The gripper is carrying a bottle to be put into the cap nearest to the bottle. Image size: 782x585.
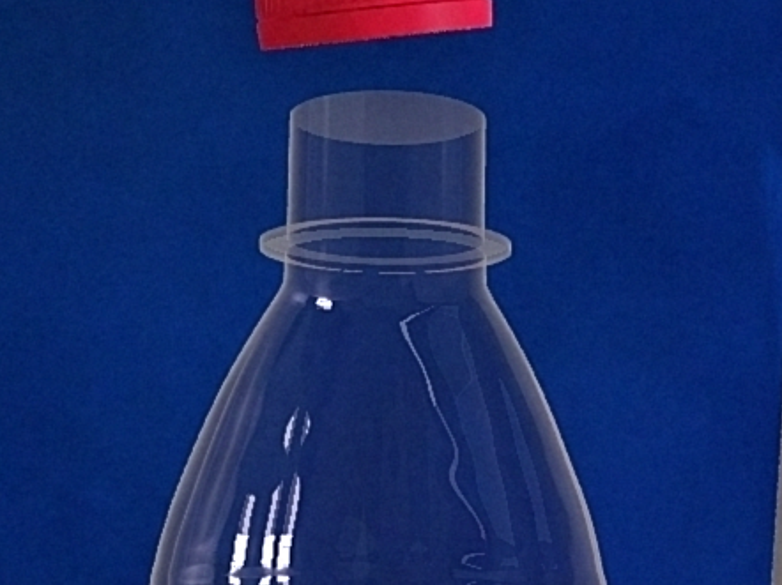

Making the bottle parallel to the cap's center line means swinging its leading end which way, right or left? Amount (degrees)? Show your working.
Leading end at [387, 119]
50 mm back along its center line: [380, 508]
If it were straight, that would be at [424, 485]
The difference has a component of 44.3 px left
At about 7.6 px/mm, that's 44.3 / 7.6 = 5.8 mm
Its tail end leans asin(5.8 / 50) = 7° that way, so its leading end points right
So: left, 7 deg

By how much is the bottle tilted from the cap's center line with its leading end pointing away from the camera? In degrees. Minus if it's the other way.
+19

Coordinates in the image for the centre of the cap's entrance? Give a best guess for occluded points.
[376, 37]

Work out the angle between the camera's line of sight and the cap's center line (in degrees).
90 deg

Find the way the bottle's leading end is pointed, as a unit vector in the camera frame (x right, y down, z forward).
[0.02, -1.00, 0.10]

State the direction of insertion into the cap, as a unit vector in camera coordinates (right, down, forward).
[-0.10, -0.97, -0.23]

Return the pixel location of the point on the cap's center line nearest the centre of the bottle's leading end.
[384, 115]

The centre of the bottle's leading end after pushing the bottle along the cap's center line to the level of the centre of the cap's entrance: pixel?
[379, 36]
